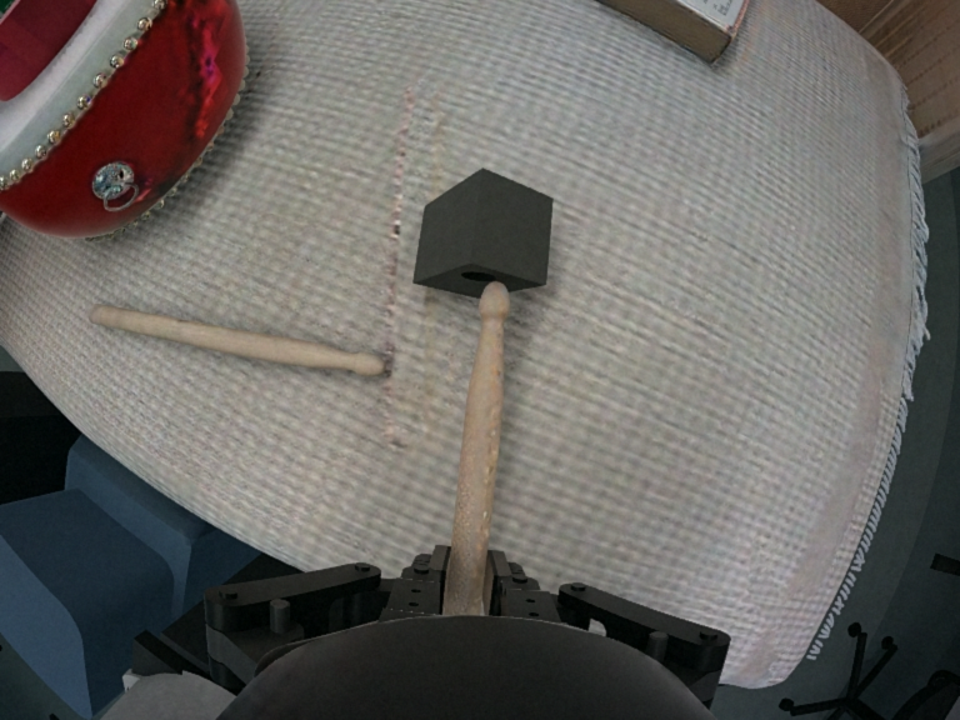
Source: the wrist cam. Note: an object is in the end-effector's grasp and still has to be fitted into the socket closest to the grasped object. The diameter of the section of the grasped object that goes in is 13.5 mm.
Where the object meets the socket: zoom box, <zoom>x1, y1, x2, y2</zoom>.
<zoom>430, 250, 580, 400</zoom>
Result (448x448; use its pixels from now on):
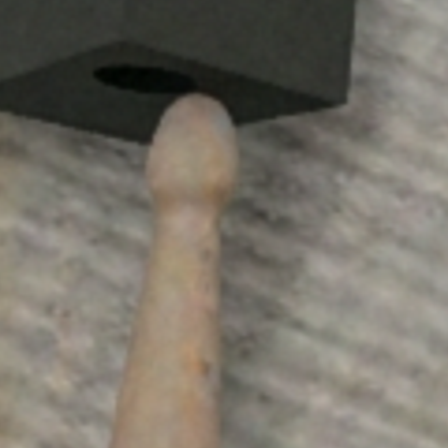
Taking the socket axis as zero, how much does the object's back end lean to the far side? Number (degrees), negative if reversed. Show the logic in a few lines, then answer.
If it were straight, the object would be seen about 76° from end-on
It's seen about 69° from end-on
Its back end leans 76 - 69 = 7° to the near side, so its leading end points to the far side
Answer: -7
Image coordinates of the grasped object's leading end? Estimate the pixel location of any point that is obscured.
[200, 98]
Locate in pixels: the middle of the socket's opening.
[146, 80]
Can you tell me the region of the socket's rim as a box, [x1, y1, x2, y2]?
[93, 65, 199, 94]
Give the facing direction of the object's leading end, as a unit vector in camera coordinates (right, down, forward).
[0.10, -0.98, 0.18]
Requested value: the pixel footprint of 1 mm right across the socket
6.6
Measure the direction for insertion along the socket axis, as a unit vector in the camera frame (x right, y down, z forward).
[0.12, -0.99, 0.06]
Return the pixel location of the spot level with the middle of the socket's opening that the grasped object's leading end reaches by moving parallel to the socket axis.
[201, 82]
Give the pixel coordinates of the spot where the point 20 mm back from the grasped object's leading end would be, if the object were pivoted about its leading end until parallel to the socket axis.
[185, 229]
